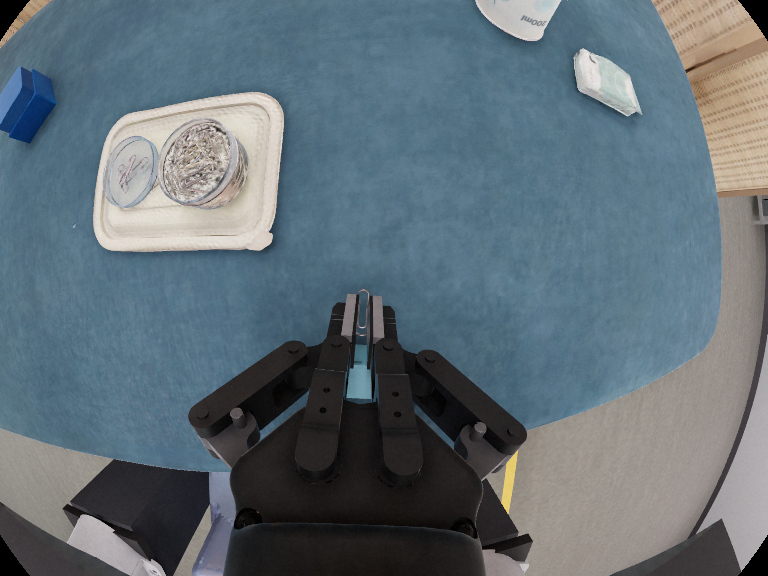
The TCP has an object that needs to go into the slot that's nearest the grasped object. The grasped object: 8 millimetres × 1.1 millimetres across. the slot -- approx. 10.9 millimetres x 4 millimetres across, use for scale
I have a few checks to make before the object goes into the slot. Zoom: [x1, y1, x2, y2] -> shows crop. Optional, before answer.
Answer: [280, 270, 400, 390]
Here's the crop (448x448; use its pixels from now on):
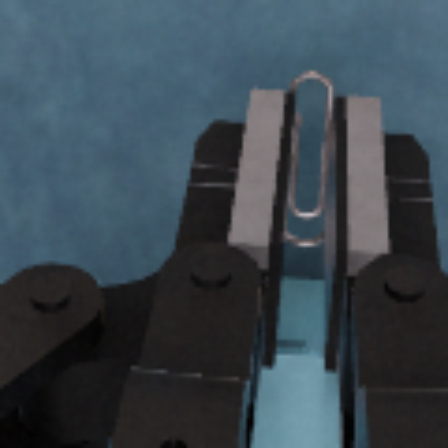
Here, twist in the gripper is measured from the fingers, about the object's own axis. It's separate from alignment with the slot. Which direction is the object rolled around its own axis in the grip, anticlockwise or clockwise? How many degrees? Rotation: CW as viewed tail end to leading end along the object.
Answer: Hard to tell from this view: probably between 12° clockwise and 23° anticlockwise. A closer look or another angle would help.
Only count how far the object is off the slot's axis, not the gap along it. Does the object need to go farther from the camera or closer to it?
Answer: Farther from the camera, by 4 mm.
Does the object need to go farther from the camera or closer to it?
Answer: Farther from the camera, by 4 mm.
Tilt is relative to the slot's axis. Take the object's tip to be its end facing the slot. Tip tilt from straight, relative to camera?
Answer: 6° away from the camera.
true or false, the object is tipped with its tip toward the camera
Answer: false
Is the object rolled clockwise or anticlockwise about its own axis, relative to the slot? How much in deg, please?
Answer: Can't tell exactly from this view: probably between 24° clockwise and 10° anticlockwise. I'd look again from closer, or from another side.
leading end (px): (303, 246)
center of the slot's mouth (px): (297, 344)
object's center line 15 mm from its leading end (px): (310, 155)
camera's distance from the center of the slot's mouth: 19.6 cm
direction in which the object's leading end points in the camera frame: [-0.08, 0.98, 0.20]
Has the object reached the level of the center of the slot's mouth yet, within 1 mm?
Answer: no
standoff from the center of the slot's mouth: 18 mm
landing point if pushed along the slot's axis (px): (296, 353)
